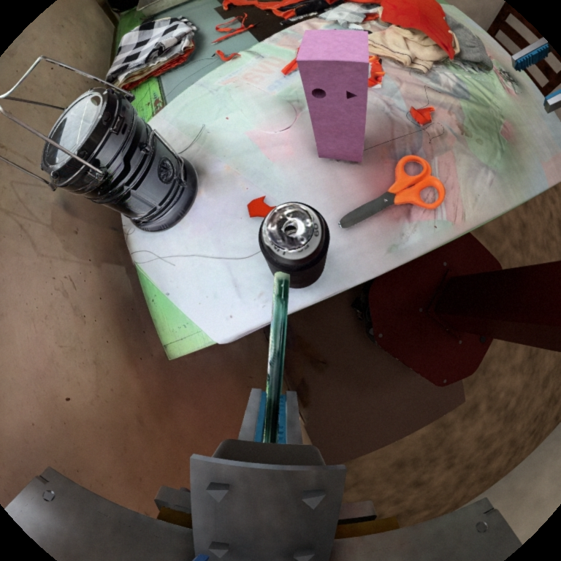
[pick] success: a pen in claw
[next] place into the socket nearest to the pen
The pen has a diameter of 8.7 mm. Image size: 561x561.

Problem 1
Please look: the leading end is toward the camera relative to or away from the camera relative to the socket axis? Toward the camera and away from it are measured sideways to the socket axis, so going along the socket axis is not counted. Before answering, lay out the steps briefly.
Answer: Leading end at (282, 272), socket at (318, 93)
Gap along the axis ≈ 133.8 mm
Pushed straight in, it lands at (315, 94)
Its miss has a component of 1.9 px away from the camera
Scale that way ≈ 0.9 px/mm
Offset = 1.9 / 0.9 = 2.1 mm
Final answer: away
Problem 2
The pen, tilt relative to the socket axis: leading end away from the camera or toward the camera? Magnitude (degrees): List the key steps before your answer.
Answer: If it were straight, the pen would be seen about 86° from end-on
It's seen about 82° from end-on
Its tail end leans 86 - 82 = 4° toward the camera, so its leading end points away from the camera
Final answer: away, 4°
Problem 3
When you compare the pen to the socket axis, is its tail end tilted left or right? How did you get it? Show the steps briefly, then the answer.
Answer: Leading end at (282, 272)
50 mm back along its center line: (276, 361)
If it were straight, that would be at (266, 358)
The difference has a component of 10.3 px right
At about 1.77 px/mm, that's 10.3 / 1.77 = 5.8 mm
Its tail end leans asin(5.8 / 50) = 7° that way, so its leading end points left
Final answer: right
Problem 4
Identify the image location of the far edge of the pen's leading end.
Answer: (282, 273)
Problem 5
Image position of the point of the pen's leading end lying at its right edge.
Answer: (290, 273)
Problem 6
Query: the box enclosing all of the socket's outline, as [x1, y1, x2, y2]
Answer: [311, 88, 326, 98]
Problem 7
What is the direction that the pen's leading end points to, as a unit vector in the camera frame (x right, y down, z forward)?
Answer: [0.07, -0.99, 0.11]
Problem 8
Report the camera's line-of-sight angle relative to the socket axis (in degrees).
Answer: 43°
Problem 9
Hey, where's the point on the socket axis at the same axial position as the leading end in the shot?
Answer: (285, 273)
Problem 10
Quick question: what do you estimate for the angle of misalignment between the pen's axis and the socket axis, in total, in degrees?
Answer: 8°
